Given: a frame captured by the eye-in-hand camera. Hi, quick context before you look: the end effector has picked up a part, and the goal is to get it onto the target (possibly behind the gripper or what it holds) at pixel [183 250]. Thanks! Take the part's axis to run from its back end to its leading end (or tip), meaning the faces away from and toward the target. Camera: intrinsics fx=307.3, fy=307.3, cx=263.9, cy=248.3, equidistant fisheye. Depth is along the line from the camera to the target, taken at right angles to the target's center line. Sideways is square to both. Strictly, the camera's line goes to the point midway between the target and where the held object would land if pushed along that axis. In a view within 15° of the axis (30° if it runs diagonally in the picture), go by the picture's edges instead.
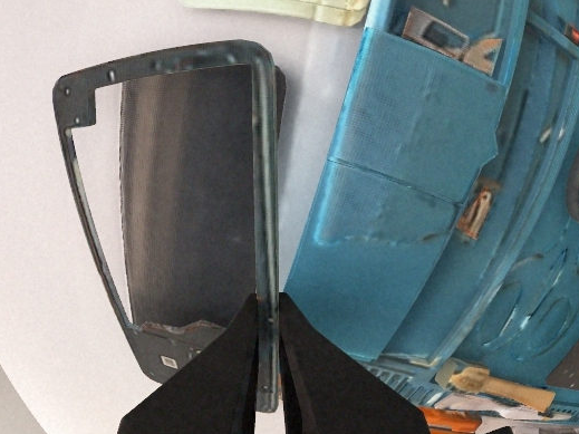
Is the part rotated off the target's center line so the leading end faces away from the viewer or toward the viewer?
Toward

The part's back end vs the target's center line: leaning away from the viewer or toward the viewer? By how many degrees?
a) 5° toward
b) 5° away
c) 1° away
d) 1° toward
b

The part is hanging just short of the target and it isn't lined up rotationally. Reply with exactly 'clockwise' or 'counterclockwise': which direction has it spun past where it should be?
counterclockwise
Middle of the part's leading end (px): (175, 280)
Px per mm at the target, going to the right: 2.3
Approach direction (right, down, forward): [0.24, -0.45, 0.86]
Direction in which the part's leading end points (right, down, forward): [0.28, -0.51, 0.81]
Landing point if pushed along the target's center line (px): (194, 259)
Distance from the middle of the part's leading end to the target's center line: 0.62 cm
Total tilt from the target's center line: 5°
